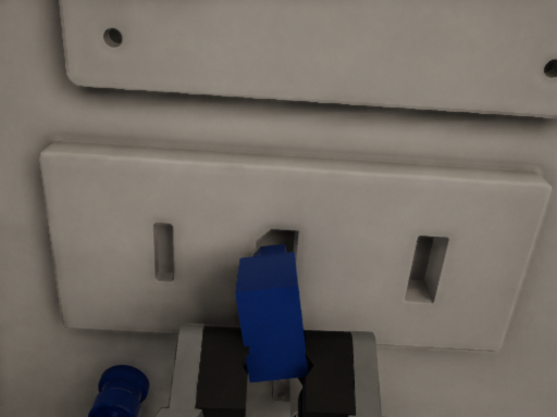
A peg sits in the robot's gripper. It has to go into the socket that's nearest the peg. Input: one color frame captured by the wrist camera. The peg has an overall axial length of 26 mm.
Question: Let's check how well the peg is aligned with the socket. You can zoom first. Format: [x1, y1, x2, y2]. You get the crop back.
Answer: [200, 160, 410, 370]
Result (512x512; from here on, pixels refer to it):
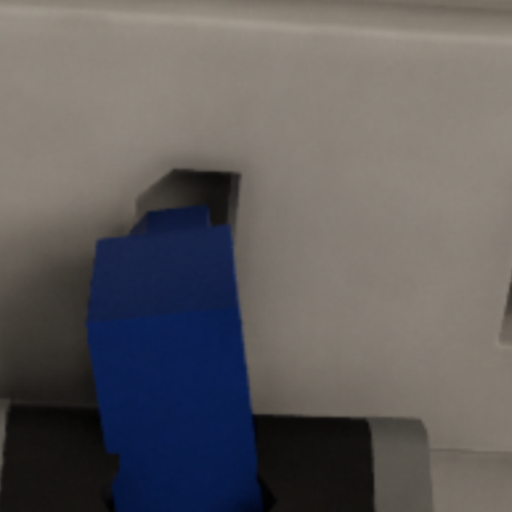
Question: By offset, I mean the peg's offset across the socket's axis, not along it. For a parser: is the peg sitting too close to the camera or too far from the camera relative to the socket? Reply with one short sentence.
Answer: It is too far from the camera.
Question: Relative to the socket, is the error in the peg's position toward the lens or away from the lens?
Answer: Away from the lens
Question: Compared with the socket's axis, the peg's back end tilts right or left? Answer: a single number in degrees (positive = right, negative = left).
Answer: 1
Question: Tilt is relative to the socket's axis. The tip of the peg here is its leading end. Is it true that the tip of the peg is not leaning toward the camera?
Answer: Yes
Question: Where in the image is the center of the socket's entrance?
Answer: (182, 251)
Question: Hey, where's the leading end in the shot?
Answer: (177, 284)
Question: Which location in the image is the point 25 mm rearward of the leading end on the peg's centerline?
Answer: (177, 419)
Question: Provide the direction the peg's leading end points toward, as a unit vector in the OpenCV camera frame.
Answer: [-0.01, -0.33, 0.94]
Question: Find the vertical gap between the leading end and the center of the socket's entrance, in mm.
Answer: 2.7 mm
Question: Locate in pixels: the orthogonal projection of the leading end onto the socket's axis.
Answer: (182, 265)
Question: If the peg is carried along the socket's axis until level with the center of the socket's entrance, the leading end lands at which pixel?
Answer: (177, 269)
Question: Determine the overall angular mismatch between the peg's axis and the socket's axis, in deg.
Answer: 8°
